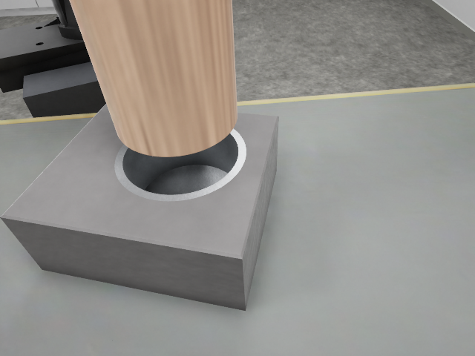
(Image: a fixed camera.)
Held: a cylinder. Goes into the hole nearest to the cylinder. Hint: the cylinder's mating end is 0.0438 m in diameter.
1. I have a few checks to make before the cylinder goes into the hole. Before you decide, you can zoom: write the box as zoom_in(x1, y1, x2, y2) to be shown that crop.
zoom_in(60, 0, 340, 280)
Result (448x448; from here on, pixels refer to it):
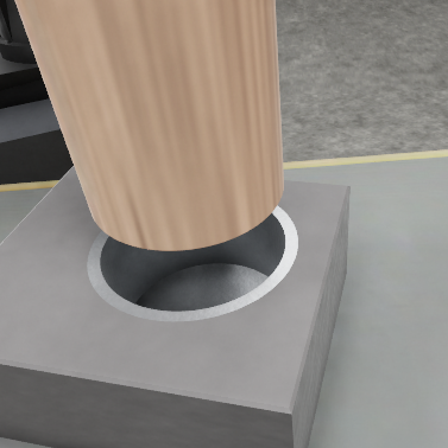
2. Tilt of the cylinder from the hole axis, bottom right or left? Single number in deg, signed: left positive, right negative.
0
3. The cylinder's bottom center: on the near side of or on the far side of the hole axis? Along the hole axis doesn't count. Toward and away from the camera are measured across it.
Near side
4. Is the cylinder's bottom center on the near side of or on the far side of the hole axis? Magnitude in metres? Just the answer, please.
Near side, 0.0022 m
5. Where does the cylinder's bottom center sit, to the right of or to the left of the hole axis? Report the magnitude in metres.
Right, 0.0014 m
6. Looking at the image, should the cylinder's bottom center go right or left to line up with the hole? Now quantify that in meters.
Left, 0.0014 m
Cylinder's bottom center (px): (188, 188)
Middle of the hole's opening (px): (193, 245)
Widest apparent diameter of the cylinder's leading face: 194 px
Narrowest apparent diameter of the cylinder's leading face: 109 px
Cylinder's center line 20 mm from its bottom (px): (172, 106)
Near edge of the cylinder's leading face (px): (200, 249)
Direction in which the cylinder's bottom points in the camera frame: [0.04, 0.71, 0.70]
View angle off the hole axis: 52 degrees
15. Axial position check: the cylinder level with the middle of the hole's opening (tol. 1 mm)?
No
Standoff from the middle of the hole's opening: 0.0179 m
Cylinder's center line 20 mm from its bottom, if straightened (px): (172, 106)
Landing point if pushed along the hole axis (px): (200, 249)
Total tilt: 1 degree
